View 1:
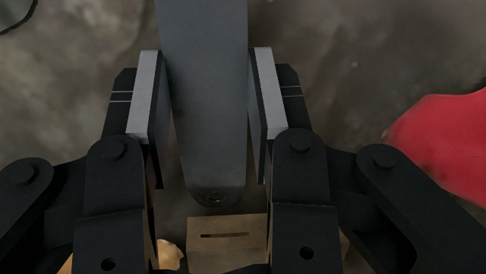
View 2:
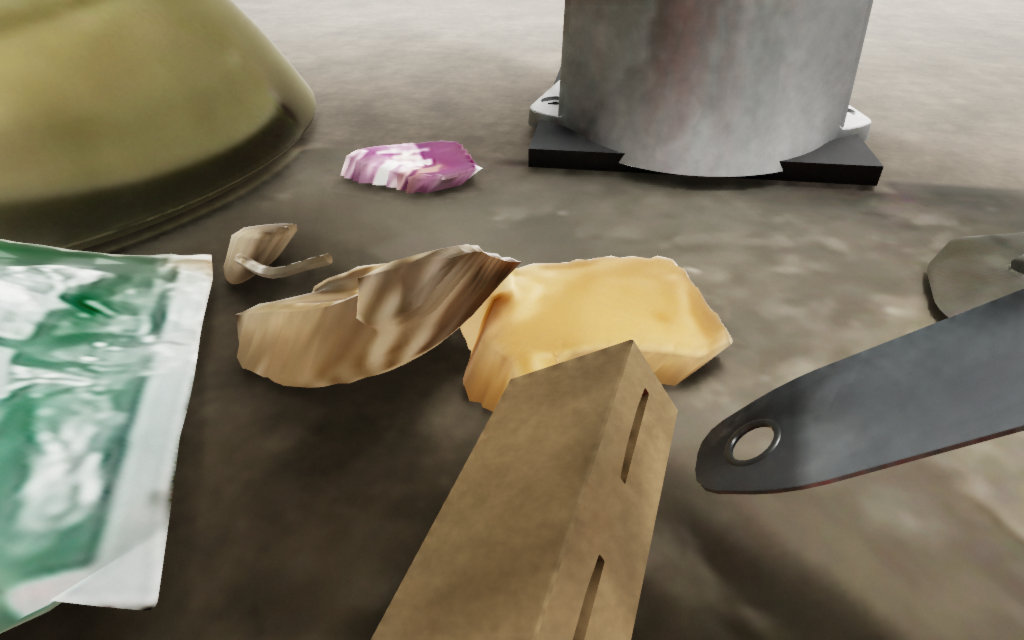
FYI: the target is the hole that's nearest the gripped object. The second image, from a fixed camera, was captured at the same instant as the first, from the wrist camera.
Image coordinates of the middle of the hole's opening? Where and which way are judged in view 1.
(225, 235)

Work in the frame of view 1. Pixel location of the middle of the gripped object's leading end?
(217, 207)

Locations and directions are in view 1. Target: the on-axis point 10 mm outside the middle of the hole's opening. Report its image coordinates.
(224, 223)

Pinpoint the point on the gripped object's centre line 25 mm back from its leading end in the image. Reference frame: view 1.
(215, 180)

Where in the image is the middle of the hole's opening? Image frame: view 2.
(635, 431)

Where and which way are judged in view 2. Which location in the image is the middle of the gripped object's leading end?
(697, 462)

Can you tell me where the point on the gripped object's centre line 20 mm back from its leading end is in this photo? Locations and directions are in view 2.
(804, 426)

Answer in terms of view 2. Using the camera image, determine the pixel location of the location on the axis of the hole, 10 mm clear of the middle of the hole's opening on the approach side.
(688, 418)

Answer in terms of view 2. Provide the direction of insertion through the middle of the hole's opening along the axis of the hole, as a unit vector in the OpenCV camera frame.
[-0.77, 0.31, 0.56]

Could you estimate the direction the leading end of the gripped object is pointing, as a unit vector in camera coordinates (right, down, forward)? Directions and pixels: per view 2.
[-0.68, 0.42, 0.59]

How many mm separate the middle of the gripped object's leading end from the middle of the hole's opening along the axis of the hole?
5 mm

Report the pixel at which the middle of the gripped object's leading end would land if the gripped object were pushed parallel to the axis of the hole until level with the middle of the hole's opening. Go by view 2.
(670, 468)

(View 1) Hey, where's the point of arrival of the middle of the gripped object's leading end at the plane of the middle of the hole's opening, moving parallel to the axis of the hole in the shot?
(217, 213)

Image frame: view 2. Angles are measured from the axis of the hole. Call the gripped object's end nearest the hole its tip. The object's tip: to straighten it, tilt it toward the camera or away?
Toward, by 5°.

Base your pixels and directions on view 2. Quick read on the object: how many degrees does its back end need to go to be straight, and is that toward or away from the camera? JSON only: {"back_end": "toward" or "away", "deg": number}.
{"back_end": "away", "deg": 5}

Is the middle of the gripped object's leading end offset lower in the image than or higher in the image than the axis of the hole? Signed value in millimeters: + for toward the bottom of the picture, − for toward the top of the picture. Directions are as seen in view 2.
8

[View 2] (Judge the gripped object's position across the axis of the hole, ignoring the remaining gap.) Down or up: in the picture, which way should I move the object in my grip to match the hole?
up

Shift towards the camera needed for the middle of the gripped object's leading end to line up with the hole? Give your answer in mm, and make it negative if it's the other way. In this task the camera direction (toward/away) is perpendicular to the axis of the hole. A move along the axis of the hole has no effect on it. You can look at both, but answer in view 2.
10

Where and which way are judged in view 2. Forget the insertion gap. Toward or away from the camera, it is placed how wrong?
Too far away from the camera

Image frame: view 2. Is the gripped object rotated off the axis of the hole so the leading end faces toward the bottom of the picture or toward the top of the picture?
down

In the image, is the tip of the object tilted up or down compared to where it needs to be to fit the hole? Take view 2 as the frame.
down
